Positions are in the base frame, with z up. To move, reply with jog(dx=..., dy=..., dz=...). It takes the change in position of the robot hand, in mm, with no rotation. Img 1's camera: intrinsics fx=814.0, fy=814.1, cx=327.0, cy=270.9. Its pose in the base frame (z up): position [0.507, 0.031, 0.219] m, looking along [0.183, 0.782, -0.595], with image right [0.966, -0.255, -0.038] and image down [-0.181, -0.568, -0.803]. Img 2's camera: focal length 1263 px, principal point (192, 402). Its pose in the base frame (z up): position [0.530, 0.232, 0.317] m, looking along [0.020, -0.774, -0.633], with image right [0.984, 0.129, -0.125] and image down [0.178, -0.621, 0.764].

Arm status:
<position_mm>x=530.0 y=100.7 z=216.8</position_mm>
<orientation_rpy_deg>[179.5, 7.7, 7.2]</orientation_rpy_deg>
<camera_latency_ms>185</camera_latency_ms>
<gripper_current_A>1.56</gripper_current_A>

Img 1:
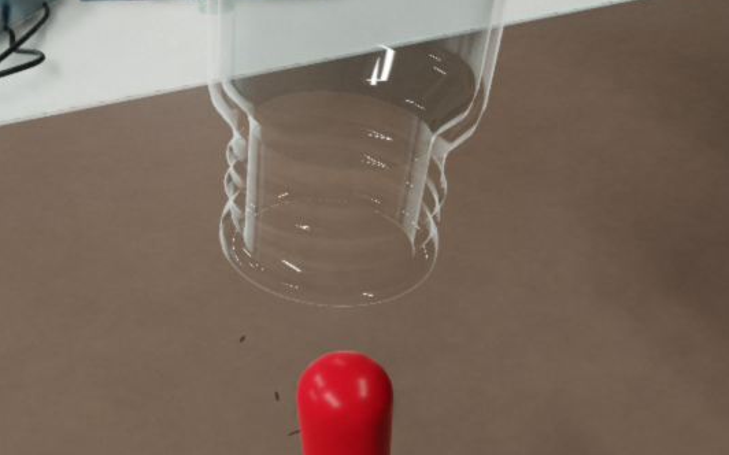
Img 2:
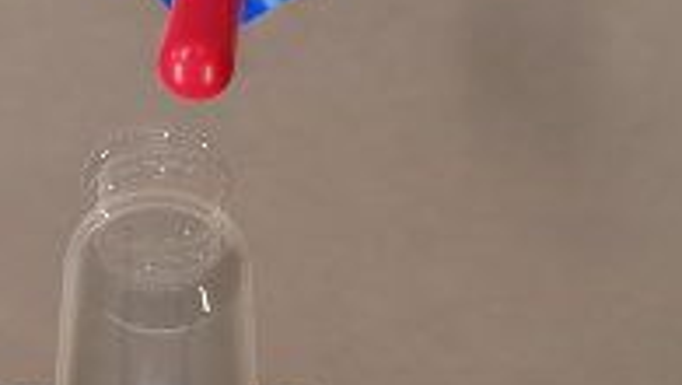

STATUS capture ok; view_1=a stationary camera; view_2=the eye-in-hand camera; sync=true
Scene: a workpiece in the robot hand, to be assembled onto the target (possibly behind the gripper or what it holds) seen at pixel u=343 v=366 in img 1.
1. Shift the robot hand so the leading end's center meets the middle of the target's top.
jog(dx=2.1, dy=3.2, dz=-21.3)
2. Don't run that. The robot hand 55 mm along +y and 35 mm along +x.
jog(dx=35.0, dy=55.0, dz=0.0)
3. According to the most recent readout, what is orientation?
[179.5, 7.7, 7.2]
